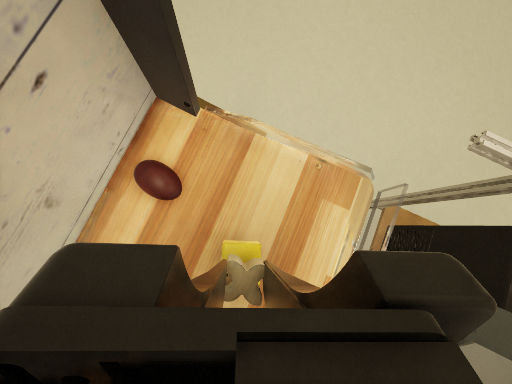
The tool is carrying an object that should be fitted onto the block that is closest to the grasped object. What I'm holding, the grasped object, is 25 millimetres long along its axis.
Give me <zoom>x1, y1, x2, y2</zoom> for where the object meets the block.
<zoom>190, 220, 290, 320</zoom>
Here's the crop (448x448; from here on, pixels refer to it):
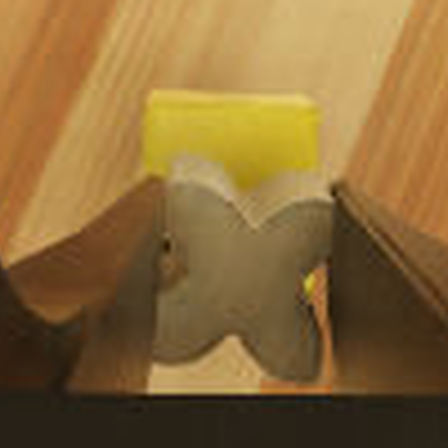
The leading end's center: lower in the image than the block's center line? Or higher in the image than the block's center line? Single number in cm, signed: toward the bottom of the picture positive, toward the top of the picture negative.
0.59
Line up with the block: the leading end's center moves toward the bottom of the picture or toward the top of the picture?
Up
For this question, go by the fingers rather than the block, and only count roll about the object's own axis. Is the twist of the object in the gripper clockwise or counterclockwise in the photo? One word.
clockwise
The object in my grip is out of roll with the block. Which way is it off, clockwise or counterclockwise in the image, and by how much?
Clockwise, by 7°.
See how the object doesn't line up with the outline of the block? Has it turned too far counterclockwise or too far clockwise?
clockwise
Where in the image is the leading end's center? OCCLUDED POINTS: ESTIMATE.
[236, 239]
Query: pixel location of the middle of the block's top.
[229, 197]
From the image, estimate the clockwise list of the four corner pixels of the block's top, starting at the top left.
[146, 101], [320, 106], [314, 294], [135, 292]
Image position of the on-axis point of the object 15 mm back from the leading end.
[239, 263]
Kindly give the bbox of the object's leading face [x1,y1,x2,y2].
[145, 150, 325, 330]
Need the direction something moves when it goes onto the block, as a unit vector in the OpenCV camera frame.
[-0.10, 0.14, 0.99]
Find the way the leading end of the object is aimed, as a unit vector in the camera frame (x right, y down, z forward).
[-0.09, 0.12, 0.99]
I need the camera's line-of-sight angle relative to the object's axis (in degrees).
12 degrees
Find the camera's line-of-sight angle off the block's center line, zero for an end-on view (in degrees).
9 degrees
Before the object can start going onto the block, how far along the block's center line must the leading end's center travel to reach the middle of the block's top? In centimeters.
Unclear when looking along the axis: about 0.00 to 1.30 cm. A look from the side would help.
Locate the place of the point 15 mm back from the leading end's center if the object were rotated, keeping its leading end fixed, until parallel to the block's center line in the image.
[241, 261]
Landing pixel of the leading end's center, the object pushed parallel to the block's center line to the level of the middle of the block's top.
[235, 235]
